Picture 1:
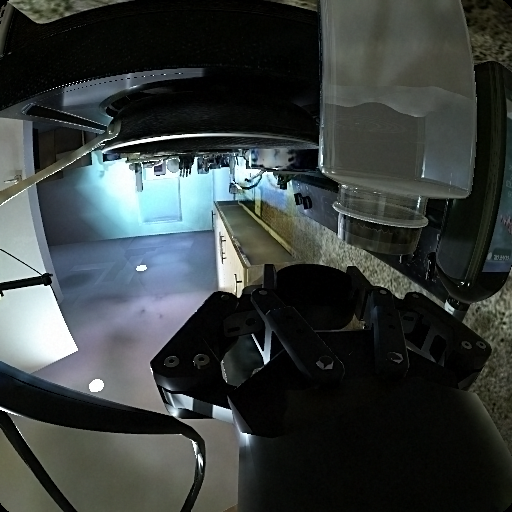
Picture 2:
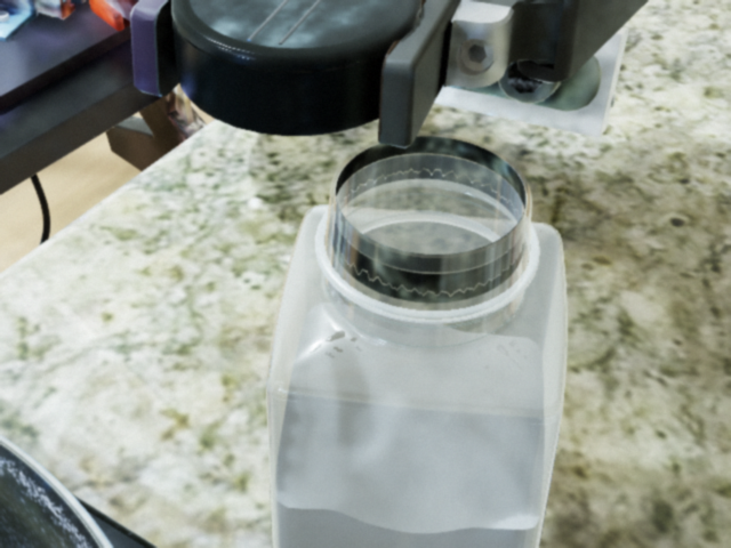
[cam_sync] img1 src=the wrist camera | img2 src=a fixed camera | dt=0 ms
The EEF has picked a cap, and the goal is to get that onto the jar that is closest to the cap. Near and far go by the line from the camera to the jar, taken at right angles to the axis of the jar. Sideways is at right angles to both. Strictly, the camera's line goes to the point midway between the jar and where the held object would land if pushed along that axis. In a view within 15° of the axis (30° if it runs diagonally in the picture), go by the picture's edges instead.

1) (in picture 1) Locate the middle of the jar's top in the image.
(376, 238)

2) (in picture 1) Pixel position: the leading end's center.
(316, 281)

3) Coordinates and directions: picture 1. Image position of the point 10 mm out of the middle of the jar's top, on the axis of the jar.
(373, 254)

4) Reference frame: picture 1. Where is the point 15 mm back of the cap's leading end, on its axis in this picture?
(313, 302)

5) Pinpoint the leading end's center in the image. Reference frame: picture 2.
(298, 68)

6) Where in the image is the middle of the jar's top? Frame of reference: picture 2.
(430, 192)

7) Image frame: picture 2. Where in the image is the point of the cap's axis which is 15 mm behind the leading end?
(296, 10)

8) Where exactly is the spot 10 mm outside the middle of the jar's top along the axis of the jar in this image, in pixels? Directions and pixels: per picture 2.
(433, 158)

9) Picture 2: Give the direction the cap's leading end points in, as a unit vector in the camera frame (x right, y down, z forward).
[-0.01, 0.76, 0.65]

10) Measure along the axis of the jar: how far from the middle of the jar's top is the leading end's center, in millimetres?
31 mm

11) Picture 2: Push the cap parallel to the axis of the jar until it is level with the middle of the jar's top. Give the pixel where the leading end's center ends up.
(299, 175)

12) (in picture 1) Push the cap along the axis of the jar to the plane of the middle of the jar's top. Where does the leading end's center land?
(322, 233)

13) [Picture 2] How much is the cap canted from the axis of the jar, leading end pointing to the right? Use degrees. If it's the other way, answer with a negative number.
0

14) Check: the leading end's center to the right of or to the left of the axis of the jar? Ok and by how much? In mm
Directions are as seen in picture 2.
Left, 32 mm

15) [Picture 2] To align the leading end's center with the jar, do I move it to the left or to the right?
Right

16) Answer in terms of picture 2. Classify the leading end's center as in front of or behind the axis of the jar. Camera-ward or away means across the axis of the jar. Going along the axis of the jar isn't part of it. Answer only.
Behind

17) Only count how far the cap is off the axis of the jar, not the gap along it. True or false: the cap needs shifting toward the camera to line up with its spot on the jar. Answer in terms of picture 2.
True

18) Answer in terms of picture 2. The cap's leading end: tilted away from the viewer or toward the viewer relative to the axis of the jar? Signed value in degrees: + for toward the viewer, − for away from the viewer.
1

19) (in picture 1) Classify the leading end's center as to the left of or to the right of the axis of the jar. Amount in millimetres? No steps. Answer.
Left, 31 mm

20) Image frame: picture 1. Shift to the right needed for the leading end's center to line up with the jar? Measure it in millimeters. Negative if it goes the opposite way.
31
